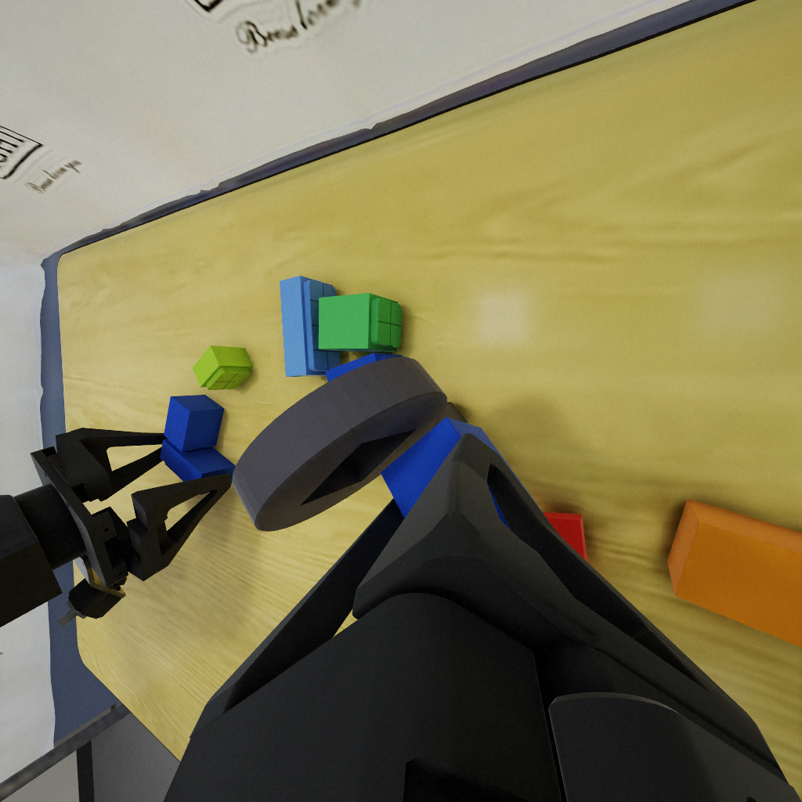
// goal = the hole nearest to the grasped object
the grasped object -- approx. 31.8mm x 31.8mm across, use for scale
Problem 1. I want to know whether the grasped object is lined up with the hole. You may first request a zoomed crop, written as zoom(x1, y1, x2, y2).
zoom(240, 260, 600, 620)
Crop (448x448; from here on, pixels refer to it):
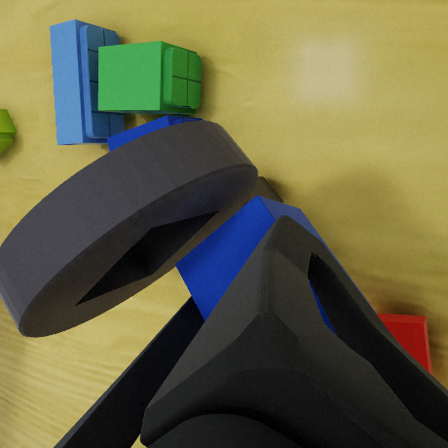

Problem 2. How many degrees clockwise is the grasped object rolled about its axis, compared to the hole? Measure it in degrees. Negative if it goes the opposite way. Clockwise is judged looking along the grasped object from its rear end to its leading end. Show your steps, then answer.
Across its leading end, its midline runs from [203, 265] to [280, 202]
Matched to the hole, that would run from [207, 265] to [277, 201]
So it's rolled about 7° clockwise
Answer: +7

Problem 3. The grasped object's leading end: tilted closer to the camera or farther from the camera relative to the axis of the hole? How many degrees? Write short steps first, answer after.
If it were straight, the grasped object would be seen about 82° from end-on
It's seen about 71° from end-on
Its rear end leans 82 - 71 = 11° closer to the camera, so its leading end points farther from the camera
Answer: 11° farther

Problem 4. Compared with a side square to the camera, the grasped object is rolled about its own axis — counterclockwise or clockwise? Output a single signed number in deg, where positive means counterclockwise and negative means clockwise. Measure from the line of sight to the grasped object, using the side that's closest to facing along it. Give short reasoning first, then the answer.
Across its leading end, its midline runs from [203, 265] to [280, 202]
Square to the camera, that would run from [196, 262] to [285, 206]
So it's rolled about 21° counterclockwise
Answer: +21
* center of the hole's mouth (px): [151, 255]
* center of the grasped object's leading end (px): [240, 234]
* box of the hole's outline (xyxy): [74, 209, 220, 306]
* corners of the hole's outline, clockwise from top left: [149, 228], [220, 209], [152, 274], [74, 306]
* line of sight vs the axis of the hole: 77°
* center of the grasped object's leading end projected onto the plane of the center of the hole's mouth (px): [219, 206]
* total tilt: 11°
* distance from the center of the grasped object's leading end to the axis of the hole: 25.4 mm
